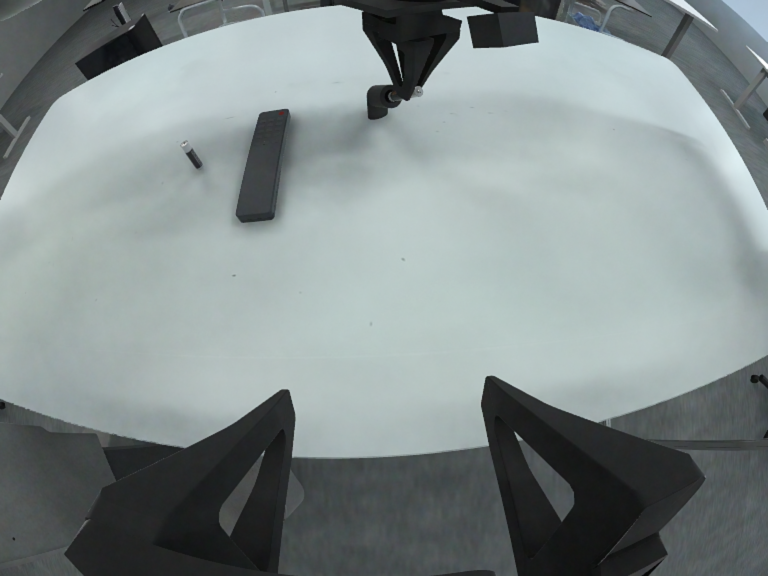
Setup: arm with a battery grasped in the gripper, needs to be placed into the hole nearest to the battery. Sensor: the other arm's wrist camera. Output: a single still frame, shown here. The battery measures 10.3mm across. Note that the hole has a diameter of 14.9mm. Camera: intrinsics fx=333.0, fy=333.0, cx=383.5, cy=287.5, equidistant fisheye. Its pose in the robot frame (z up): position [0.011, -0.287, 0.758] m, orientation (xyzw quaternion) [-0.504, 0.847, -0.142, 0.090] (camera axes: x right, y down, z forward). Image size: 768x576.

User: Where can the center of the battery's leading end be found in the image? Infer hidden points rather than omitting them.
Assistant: (392, 96)
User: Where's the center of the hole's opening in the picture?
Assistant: (391, 96)
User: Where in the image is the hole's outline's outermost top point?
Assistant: (391, 89)
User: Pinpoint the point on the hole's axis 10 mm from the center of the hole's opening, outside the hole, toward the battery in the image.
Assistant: (395, 96)
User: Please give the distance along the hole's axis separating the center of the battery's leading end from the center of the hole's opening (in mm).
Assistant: 3 mm
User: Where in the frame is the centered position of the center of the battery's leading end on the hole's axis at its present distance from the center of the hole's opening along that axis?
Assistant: (392, 96)
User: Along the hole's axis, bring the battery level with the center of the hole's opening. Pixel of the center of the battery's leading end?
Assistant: (391, 96)
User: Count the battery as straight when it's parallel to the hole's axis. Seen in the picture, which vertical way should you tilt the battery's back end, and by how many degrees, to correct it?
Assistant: Down, 8.8°
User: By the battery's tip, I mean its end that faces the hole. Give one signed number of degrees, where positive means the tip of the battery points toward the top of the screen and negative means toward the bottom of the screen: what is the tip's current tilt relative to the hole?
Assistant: -8.8
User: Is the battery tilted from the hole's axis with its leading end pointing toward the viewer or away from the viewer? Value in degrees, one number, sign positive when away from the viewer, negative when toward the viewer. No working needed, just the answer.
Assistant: -8.7
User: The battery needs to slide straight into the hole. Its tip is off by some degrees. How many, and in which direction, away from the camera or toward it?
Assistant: 8.7 degrees, toward the camera.
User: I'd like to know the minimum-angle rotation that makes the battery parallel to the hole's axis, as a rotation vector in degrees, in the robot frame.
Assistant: [-6, -5, -9]
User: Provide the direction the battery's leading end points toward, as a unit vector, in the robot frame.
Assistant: [0.77, 0.19, -0.61]
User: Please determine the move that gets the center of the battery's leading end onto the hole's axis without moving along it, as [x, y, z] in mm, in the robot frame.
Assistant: [0.1, -0.3, 0.1]
